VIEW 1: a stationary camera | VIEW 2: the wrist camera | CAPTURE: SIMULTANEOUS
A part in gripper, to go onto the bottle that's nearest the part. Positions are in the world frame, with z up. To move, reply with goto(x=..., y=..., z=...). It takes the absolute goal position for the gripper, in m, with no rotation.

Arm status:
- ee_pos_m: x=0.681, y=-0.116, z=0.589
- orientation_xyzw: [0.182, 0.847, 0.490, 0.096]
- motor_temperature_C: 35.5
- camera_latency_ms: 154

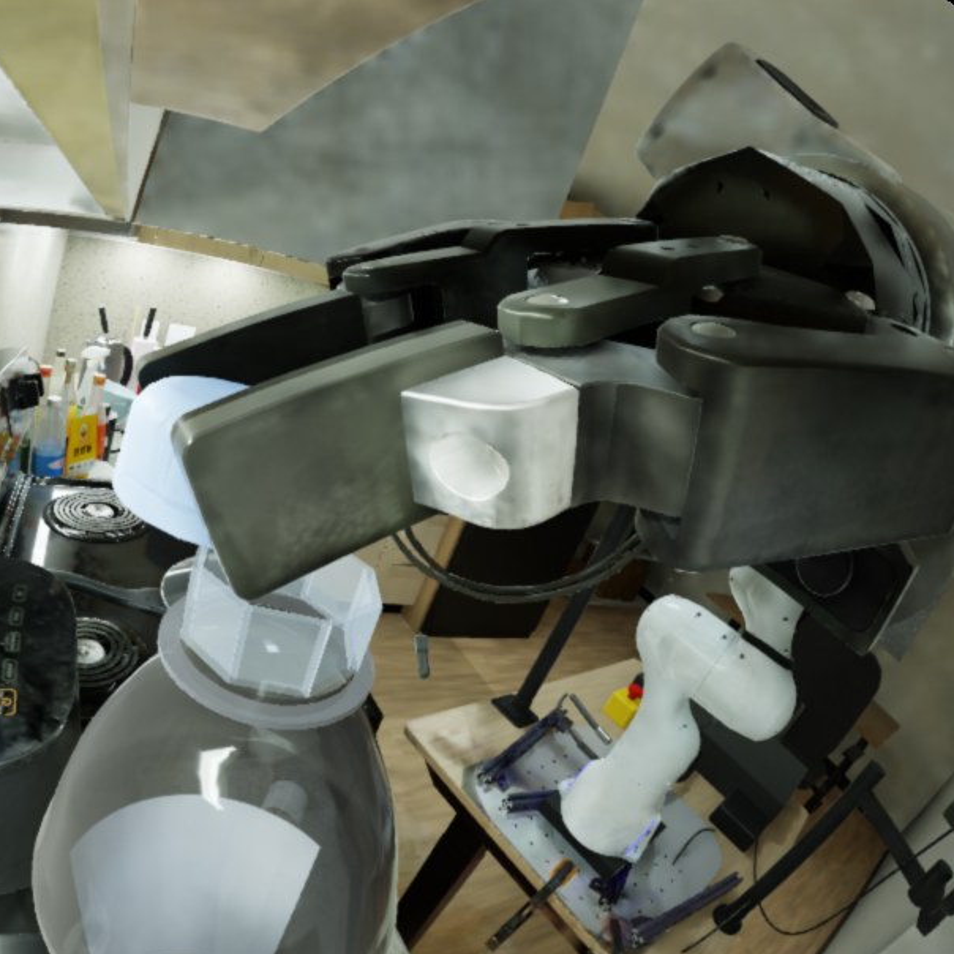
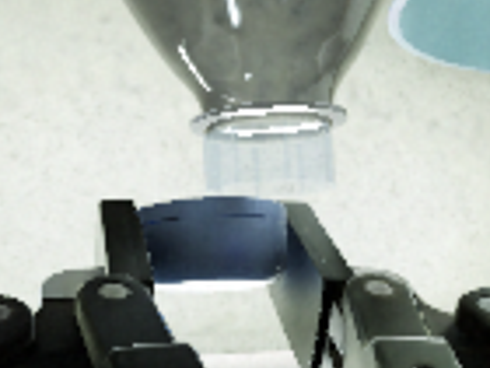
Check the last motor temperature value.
35.5 C
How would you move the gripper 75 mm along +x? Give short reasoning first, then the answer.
Now at x=0.681, y=-0.116, z=0.589
Move by x=0.075, y=0.000, z=0.000
x: 0.681 + 0.075 = 0.756
y: -0.116 + 0.000 = -0.116
z: 0.589 + 0.000 = 0.589
Answer: goto(x=0.756, y=-0.116, z=0.589)
